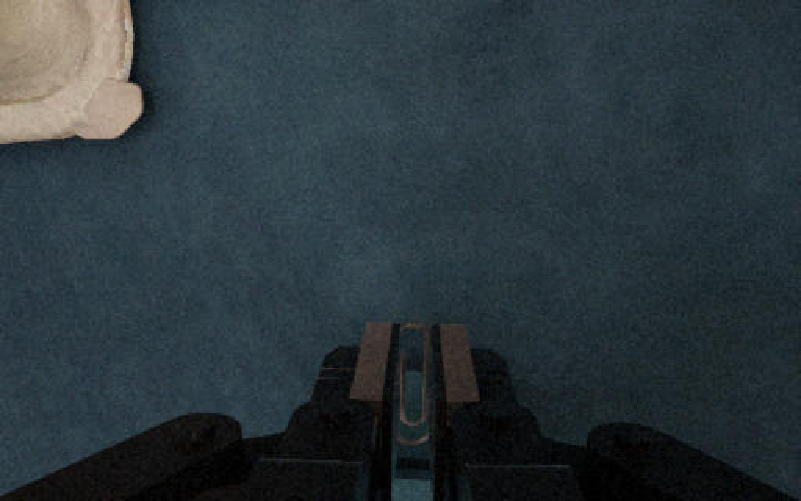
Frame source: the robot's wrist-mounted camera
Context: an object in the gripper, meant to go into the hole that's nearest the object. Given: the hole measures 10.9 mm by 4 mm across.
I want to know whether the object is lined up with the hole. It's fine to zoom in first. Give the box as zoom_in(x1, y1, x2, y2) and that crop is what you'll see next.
zoom_in(340, 321, 520, 501)
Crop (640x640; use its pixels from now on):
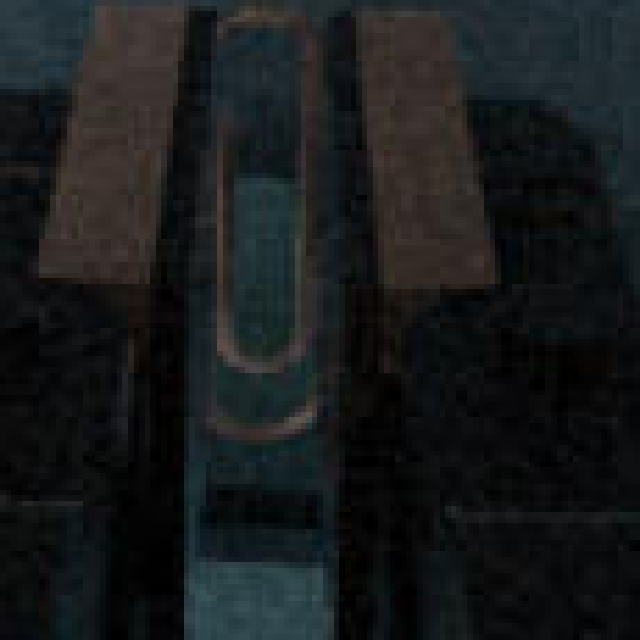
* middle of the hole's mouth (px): (266, 507)
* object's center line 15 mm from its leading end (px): (266, 215)
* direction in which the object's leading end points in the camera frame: [0.00, 0.93, 0.36]
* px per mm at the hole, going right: 17.1
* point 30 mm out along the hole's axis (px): (224, 44)
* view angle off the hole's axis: 56°
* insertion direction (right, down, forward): [0.08, 0.94, 0.34]
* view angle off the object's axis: 55°
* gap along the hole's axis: 4.5 mm
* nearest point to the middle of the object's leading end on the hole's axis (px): (260, 440)
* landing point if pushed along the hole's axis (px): (269, 506)
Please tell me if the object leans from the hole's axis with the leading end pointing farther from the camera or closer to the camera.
farther
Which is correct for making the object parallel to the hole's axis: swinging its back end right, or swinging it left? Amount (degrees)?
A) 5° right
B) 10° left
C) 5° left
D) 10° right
C
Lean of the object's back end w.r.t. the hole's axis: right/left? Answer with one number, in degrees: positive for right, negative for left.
5
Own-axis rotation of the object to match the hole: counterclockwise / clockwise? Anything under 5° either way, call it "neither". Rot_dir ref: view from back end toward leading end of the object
clockwise
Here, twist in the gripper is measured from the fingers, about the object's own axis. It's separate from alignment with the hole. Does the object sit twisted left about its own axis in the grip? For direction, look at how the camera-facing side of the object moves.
no
